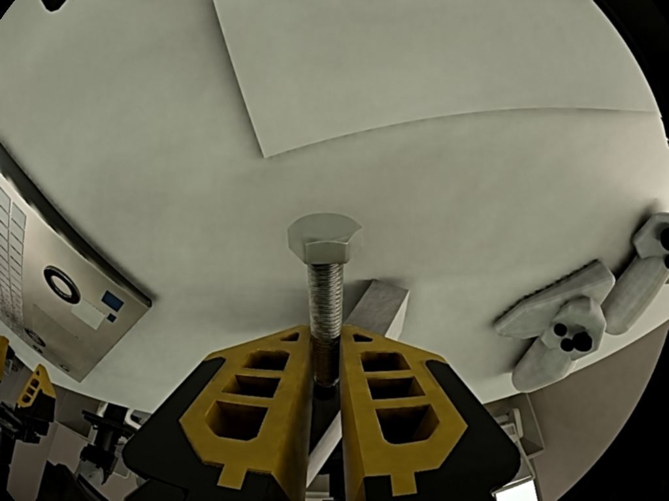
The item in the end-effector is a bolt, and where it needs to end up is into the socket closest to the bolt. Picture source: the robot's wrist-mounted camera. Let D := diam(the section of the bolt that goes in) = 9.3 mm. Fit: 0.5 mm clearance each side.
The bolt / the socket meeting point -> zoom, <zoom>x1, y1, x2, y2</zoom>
<zoom>280, 310, 390, 420</zoom>
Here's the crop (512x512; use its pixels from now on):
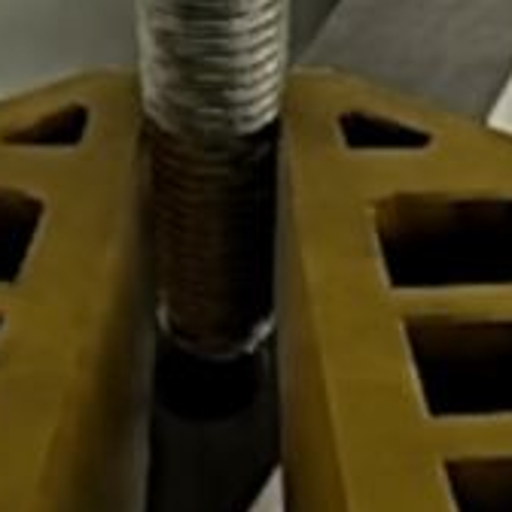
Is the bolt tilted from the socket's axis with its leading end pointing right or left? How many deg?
5 degrees left
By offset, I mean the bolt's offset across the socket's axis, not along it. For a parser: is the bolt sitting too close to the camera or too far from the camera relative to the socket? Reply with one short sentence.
It is too far from the camera.
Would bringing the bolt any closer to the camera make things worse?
No
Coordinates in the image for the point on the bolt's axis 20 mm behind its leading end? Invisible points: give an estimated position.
[215, 157]
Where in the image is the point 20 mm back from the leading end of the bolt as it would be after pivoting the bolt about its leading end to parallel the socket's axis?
[195, 189]
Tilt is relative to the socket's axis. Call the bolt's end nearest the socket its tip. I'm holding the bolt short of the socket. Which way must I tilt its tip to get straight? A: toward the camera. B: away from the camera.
B
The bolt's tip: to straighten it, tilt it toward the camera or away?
Away, by 7°.
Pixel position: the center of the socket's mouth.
[204, 363]
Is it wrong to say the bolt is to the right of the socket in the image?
No
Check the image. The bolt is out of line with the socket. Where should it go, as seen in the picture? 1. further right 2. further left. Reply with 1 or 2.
2
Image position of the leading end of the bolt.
[218, 318]
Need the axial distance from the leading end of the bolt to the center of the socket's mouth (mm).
4.6
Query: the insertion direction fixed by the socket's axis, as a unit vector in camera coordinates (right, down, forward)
[0.06, 0.79, 0.61]
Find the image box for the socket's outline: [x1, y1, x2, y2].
[140, 309, 267, 420]
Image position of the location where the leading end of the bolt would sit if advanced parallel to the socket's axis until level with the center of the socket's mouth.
[222, 341]
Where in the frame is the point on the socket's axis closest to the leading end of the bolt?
[199, 340]
